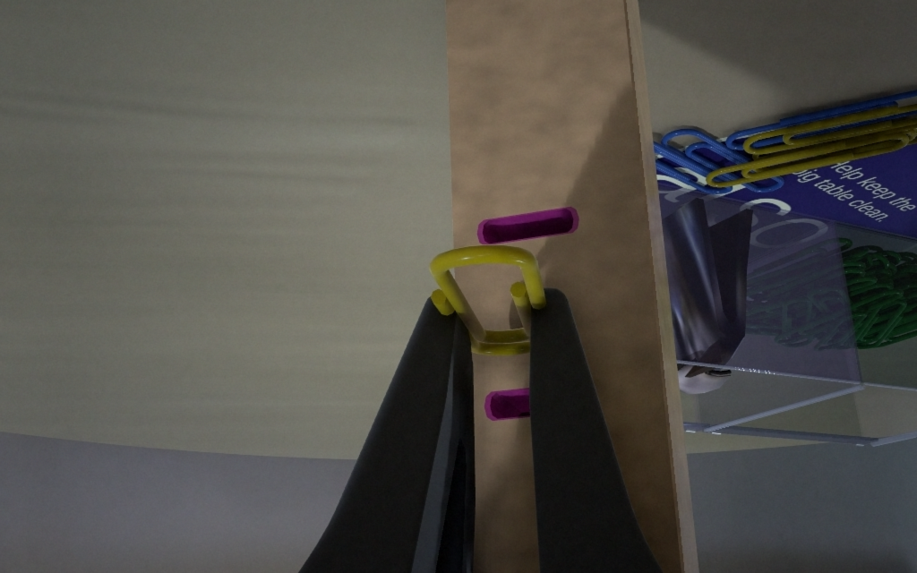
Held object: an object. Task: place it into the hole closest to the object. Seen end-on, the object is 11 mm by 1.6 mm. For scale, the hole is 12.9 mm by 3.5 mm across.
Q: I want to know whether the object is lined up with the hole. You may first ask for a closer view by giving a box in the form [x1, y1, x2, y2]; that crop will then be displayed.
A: [350, 160, 710, 520]
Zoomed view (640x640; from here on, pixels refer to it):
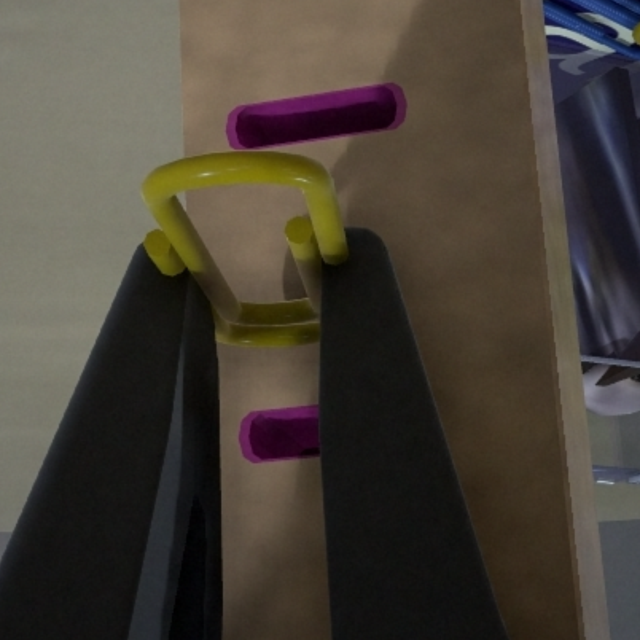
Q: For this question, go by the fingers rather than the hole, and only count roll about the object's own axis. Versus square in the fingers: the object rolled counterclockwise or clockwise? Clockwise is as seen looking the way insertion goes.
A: Counterclockwise
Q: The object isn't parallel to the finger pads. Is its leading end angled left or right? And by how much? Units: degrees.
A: 0.3° right
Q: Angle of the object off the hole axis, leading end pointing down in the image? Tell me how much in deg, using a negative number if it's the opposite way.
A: -5.9
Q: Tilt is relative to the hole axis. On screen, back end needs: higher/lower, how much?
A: Higher, 5.9°
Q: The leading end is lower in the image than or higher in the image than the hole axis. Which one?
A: Higher
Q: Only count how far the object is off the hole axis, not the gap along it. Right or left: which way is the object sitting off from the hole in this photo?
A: left
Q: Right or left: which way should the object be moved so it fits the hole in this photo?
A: right
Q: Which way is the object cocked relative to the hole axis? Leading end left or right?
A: Left
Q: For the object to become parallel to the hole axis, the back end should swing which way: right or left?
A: Left
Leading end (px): [290, 336]
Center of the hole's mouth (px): [333, 429]
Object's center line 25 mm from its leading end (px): [259, 271]
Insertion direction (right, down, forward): [0.30, 0.30, 0.90]
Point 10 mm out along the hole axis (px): [299, 399]
